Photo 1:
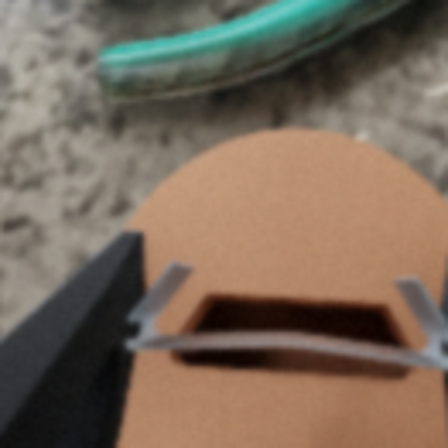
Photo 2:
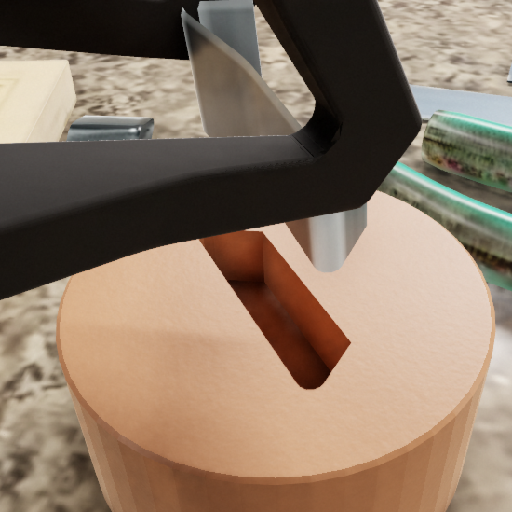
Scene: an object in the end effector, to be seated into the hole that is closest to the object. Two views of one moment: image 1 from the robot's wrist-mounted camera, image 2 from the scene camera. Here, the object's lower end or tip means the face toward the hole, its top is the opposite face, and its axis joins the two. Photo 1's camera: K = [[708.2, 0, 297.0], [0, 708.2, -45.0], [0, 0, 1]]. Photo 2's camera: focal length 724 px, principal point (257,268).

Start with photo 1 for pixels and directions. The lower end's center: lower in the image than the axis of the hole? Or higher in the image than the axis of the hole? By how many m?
higher, 0.0026 m

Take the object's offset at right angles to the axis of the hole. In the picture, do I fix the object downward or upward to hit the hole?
Fix it downward in the picture.

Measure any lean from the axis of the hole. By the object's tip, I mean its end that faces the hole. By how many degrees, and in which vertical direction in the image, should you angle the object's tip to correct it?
6° down

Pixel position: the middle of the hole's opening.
(294,334)

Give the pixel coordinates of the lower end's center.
(292,309)

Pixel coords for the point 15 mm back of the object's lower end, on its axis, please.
(292,311)

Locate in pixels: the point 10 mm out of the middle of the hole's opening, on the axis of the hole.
(293,331)

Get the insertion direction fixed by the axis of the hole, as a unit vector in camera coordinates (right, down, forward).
[0.01, 0.51, 0.86]

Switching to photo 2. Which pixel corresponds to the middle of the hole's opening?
(273,292)

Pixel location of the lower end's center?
(283,179)

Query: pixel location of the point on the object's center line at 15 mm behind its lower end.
(274,103)

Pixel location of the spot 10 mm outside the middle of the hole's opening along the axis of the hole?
(271,252)

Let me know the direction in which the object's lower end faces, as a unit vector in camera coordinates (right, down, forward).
[0.11, 0.70, 0.70]

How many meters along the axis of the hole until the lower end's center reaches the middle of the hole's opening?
0.0249 m

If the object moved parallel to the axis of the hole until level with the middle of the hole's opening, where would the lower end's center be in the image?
(285,287)

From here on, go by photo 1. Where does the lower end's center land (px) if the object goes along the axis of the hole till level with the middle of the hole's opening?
(294,319)

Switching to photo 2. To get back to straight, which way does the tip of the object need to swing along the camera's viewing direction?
Toward the camera

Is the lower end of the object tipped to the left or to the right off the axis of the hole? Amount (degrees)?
right, 4°
